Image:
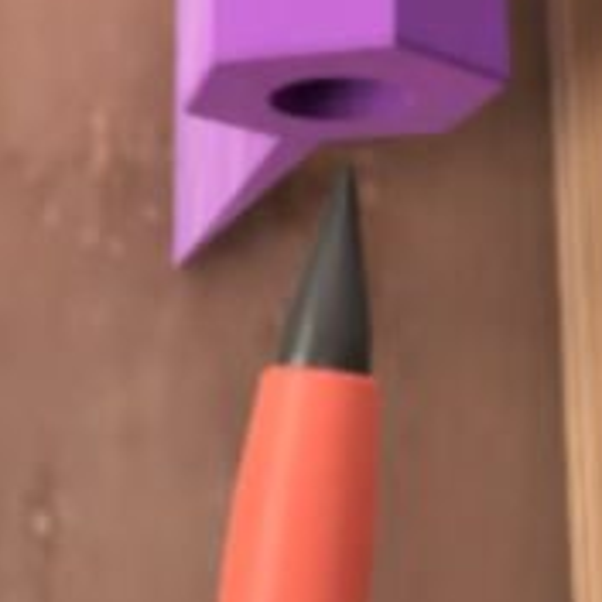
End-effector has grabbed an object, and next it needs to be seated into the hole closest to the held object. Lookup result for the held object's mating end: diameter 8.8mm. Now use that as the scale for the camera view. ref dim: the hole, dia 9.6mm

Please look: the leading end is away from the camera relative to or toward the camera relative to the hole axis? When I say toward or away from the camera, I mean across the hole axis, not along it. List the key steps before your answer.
Leading end at (347, 163), hole at (340, 100)
Gap along the axis ≈ 5.0 mm
Pushed straight in, it lands at (346, 88)
Its miss has a component of 11.4 px toward the camera
Scale that way ≈ 4.61 px/mm
Offset = 11.4 / 4.61 = 2.5 mm
Final answer: Toward
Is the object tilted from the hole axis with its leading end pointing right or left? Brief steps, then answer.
Leading end at (347, 163)
20 mm back along its center line: (309, 480)
If it were straight, that would be at (352, 482)
The difference has a component of 42.8 px left
At about 16.47 px/mm, that's 42.8 / 16.47 = 2.6 mm
Its back end leans asin(2.6 / 20) = 7° that way, so its leading end points right
Final answer: Right
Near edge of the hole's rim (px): (339, 76)
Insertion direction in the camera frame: [-0.01, -0.98, 0.21]
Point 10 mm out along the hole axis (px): (342, 247)
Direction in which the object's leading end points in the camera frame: [0.12, -0.97, 0.22]
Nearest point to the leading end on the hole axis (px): (341, 173)
